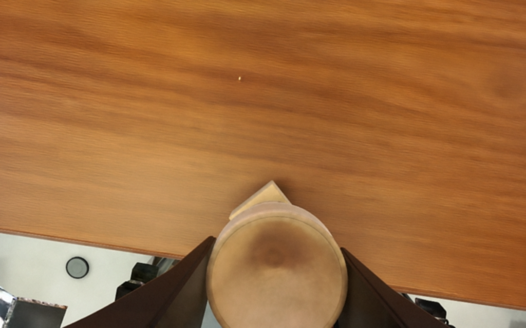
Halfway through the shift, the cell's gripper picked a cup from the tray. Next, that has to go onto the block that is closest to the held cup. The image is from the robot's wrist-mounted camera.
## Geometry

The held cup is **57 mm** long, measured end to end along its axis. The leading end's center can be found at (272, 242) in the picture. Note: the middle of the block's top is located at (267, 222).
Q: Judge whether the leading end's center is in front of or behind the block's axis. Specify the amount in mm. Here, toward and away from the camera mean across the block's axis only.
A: Behind, 8.1 mm
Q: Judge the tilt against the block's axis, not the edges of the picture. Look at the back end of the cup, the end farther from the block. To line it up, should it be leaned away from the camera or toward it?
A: Away
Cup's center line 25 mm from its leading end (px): (273, 255)
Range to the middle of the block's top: 17.2 cm
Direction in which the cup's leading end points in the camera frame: [0.00, 0.00, 1.00]
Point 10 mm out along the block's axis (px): (267, 227)
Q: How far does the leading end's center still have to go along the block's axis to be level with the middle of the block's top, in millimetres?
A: Hard to tell from nearly end-on: roughly 2 to 20 mm. A look from the side would help.
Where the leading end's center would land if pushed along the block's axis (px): (272, 237)
